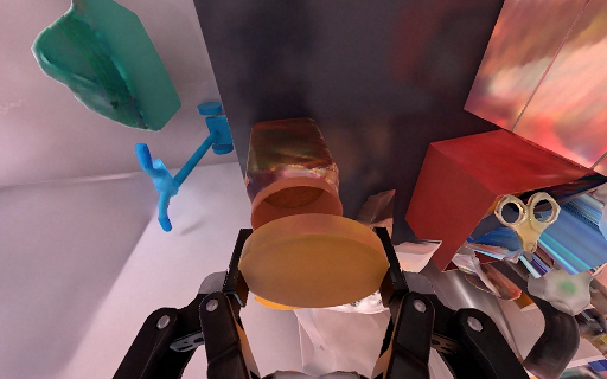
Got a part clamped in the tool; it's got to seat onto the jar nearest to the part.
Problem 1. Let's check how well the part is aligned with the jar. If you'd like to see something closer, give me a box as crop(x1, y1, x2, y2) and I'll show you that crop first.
crop(140, 40, 440, 340)
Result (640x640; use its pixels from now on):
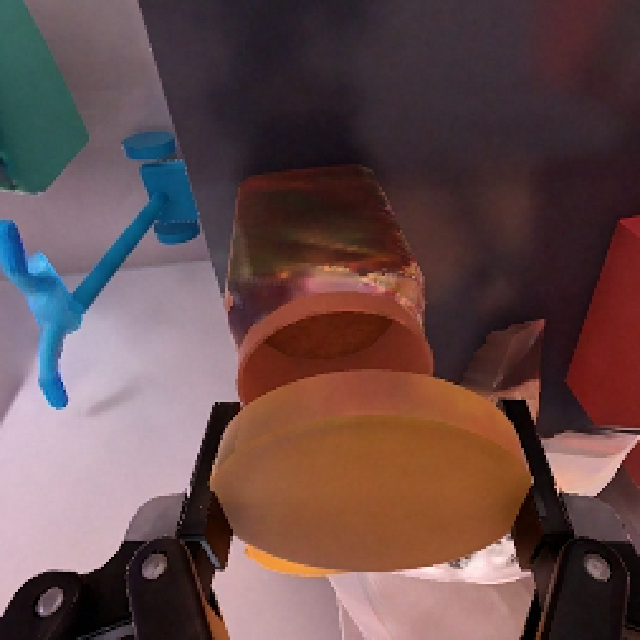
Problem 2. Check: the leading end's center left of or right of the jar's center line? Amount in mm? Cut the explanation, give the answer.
Right, 4.8 mm
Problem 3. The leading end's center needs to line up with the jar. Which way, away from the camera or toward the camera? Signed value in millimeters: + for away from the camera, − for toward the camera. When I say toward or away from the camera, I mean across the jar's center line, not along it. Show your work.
Leading end at (368, 471), jar at (337, 383)
Gap along the axis ≈ 46.5 mm
Pushed straight on, it lands at (344, 349)
Its miss has a component of 32.7 px toward the camera
Scale that way ≈ 1.85 px/mm
Offset = 32.7 / 1.85 = 17.7 mm
Answer: 17.7
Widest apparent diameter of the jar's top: 198 px
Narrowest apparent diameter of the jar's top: 130 px
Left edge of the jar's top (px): (239, 401)
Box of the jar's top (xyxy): [235, 307, 433, 440]
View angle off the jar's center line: 50°
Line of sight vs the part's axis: 60°
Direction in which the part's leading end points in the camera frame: [0.01, -0.64, 0.77]
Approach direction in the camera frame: [-0.14, -0.65, 0.75]
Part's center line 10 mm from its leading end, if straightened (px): (375, 507)
